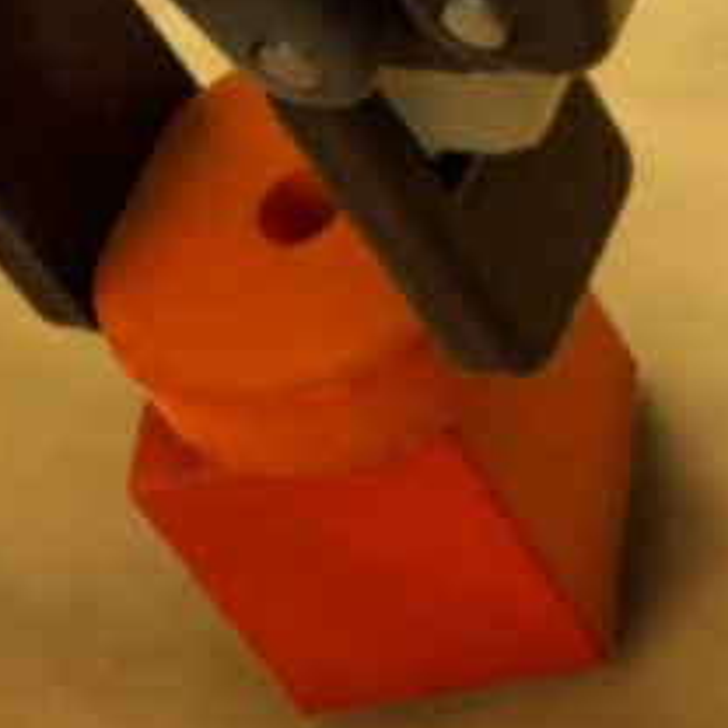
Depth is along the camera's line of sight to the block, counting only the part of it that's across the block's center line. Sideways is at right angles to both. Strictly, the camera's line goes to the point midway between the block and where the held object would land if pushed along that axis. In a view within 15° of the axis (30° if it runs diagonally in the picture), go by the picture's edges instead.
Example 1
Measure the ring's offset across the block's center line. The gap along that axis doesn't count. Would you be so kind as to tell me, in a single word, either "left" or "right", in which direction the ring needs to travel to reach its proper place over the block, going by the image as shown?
left
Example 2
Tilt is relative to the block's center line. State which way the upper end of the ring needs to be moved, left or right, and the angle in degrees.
Right, 3 degrees
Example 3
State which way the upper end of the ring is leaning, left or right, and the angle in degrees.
Left, 3 degrees
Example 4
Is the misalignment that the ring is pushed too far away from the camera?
No
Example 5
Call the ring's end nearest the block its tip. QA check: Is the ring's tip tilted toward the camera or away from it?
The tip is tilted 4° away from the camera.
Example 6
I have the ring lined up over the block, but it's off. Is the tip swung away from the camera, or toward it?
Away from the camera.
